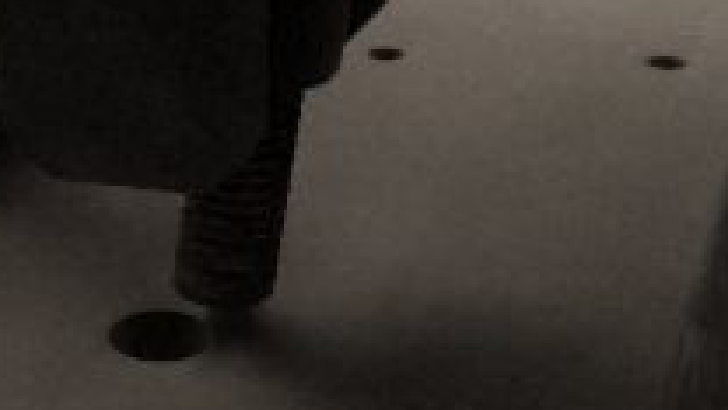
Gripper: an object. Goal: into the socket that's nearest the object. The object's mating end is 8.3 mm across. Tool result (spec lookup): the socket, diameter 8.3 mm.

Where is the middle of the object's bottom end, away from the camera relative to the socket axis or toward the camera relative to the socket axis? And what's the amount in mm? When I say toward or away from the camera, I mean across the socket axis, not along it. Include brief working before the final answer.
Lower end at (222, 286), socket at (160, 334)
Gap along the axis ≈ 3.0 mm
Pushed straight in, it lands at (222, 318)
Its miss has a component of 16.6 px away from the camera
Scale that way ≈ 5.94 px/mm
Offset = 16.6 / 5.94 = 2.8 mm
Final answer: away, 2.8 mm
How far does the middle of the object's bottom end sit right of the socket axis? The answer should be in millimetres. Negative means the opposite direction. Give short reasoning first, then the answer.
Lower end at (222, 286), socket at (160, 334)
Gap along the axis ≈ 3.0 mm
Pushed straight in, it lands at (222, 318)
Its miss has a component of 61.3 px right
Scale that way ≈ 12.22 px/mm
Offset = 61.3 / 12.22 = 5.0 mm
Final answer: +5.0
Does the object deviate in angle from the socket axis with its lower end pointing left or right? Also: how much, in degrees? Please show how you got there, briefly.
Lower end at (222, 286)
10 mm back along its center line: (238, 177)
If it were straight, that would be at (224, 175)
The difference has a component of 13.7 px right
At about 12.67 px/mm, that's 13.7 / 12.67 = 1.1 mm
Its back end leans asin(1.1 / 10) = 6° that way, so its lower end points left
Final answer: left, 6°
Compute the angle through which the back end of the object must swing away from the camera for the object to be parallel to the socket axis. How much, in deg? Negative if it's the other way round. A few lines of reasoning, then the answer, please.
If it were straight, the object would be seen about 62° from end-on
It's seen about 60° from end-on
Its back end leans 62 - 60 = 2° toward the camera, so its lower end points away from the camera
Final answer: +2
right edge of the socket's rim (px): (213, 335)
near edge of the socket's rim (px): (160, 360)
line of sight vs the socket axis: 61°
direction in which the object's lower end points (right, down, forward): [-0.08, 0.87, 0.49]
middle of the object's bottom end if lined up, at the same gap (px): (160, 302)
